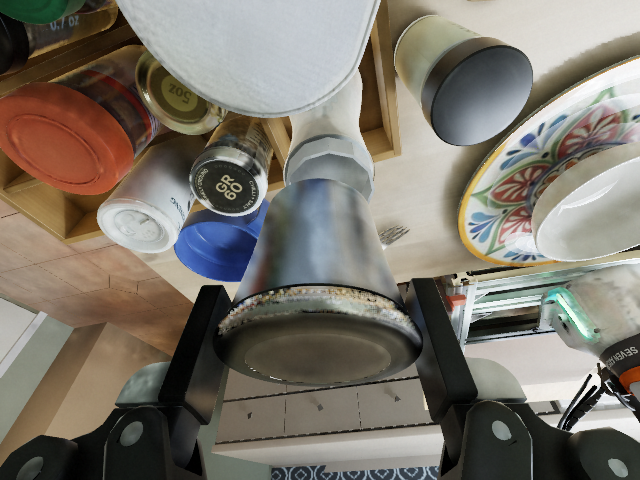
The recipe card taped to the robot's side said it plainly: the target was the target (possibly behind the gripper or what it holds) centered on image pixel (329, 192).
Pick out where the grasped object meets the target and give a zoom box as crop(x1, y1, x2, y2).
crop(130, 90, 490, 450)
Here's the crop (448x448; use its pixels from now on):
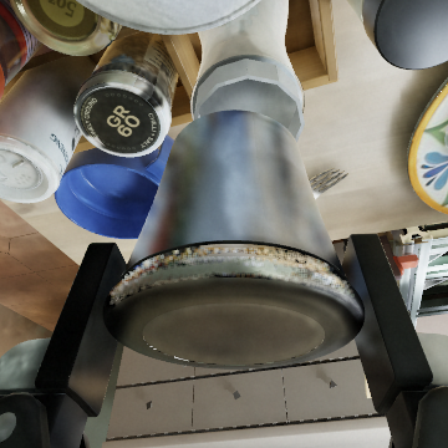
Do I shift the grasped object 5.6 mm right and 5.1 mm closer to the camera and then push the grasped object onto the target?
Yes. It's already straight, so go ahead.
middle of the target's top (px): [248, 127]
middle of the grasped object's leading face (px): [235, 163]
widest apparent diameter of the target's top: 112 px
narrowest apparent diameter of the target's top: 91 px
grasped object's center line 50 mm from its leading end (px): [234, 289]
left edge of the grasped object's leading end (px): [171, 165]
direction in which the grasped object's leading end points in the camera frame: [0.00, -0.74, 0.67]
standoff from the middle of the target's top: 15.1 mm
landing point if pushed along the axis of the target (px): [234, 137]
